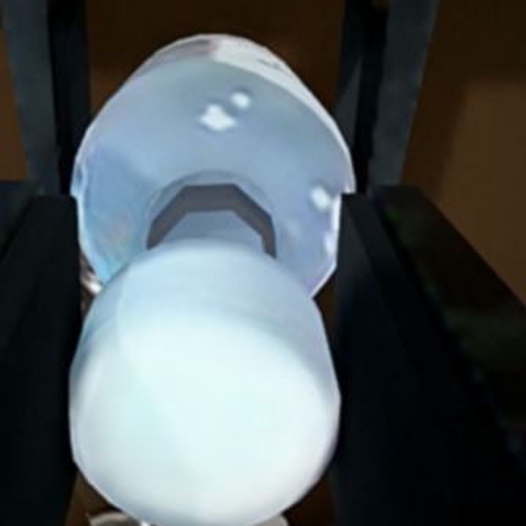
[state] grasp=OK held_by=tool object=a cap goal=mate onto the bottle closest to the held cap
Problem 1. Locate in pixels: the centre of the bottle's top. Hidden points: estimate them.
(212, 263)
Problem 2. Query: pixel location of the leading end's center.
(203, 352)
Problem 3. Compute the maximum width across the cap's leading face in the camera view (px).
243 px
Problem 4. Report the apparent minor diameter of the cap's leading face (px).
216 px
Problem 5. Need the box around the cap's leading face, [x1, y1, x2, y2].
[83, 238, 325, 455]
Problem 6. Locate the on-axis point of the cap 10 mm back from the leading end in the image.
(201, 411)
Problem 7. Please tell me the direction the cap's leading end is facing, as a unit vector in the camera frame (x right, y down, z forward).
[0.02, -0.34, 0.94]
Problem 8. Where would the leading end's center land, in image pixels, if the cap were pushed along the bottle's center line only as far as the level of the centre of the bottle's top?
(206, 249)
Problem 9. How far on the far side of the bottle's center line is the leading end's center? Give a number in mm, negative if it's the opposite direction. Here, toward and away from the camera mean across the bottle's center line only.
-2
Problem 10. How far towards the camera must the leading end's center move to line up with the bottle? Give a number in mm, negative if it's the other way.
-2
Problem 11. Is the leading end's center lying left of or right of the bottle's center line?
Left
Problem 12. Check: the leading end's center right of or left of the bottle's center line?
Left
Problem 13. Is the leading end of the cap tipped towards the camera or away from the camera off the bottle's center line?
Towards
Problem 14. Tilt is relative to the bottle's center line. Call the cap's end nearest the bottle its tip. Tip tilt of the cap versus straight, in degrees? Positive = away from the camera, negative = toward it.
-4.5°
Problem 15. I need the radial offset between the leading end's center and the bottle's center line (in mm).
2 mm
